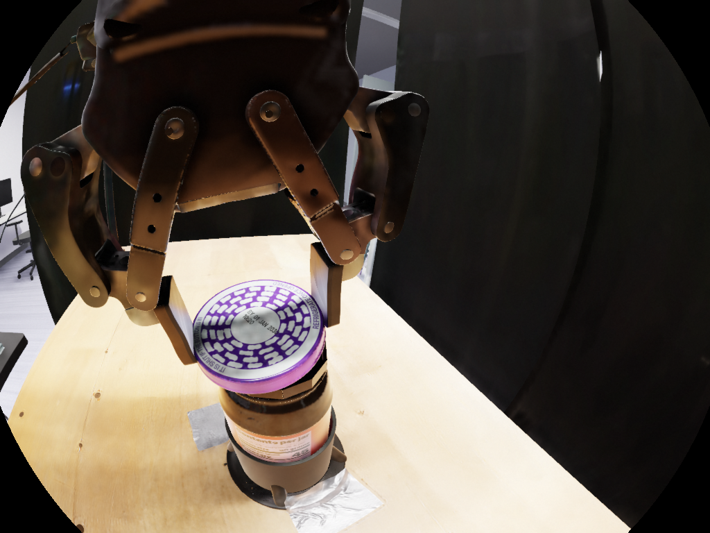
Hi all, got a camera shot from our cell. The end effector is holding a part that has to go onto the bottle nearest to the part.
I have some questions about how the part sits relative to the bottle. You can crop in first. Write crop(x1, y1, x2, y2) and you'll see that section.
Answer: crop(110, 210, 390, 490)
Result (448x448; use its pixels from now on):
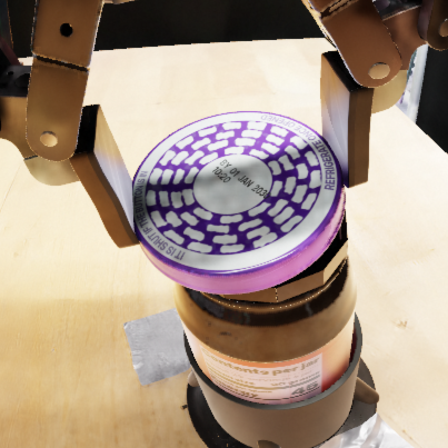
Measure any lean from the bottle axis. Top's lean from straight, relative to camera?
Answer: 10° toward the camera.
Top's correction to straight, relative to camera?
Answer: 10° away from the camera.
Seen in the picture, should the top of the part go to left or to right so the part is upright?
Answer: right
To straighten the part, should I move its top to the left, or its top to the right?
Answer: Top to the right
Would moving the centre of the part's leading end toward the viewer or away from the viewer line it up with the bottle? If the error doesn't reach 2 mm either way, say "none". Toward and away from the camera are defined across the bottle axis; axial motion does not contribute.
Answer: away
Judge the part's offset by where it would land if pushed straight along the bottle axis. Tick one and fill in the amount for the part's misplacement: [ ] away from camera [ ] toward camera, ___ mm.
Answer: Toward camera, 4.5 mm
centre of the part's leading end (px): (236, 198)
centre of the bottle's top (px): (259, 219)
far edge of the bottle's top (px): (254, 168)
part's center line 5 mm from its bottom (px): (233, 187)
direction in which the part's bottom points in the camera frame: [-0.06, 0.82, 0.57]
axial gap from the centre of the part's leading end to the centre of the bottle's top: 13.2 mm
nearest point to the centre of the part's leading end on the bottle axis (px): (257, 188)
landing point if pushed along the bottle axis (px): (240, 229)
